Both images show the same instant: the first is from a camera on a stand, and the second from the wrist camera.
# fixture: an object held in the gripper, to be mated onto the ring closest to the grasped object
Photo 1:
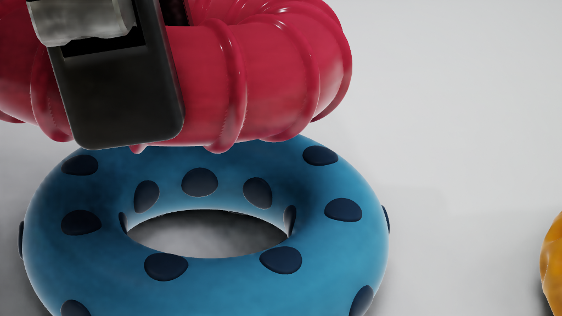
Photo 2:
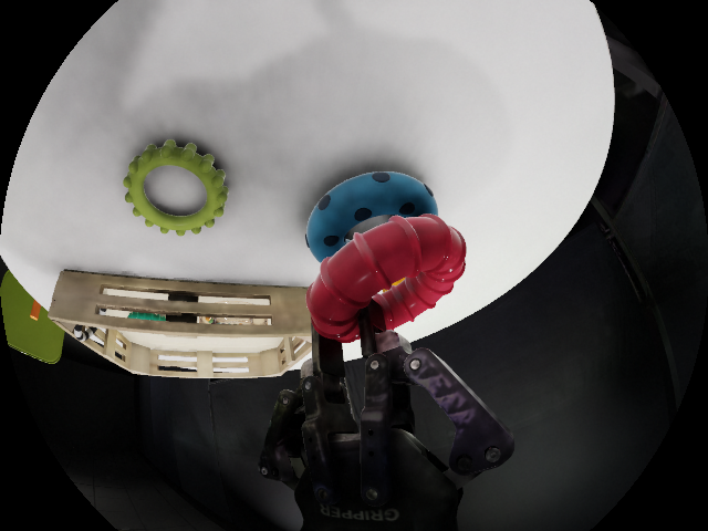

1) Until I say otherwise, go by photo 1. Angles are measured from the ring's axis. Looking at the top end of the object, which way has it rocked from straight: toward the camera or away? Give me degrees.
Away from the camera, 11°

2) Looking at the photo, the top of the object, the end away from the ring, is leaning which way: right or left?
right

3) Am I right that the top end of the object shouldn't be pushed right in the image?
Yes

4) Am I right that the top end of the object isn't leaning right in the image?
No

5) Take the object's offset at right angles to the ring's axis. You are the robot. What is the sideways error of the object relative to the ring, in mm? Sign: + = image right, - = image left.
-14.3 mm

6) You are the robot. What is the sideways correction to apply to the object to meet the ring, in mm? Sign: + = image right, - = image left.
+14.3 mm

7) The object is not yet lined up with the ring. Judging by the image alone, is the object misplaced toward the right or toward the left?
Toward the left
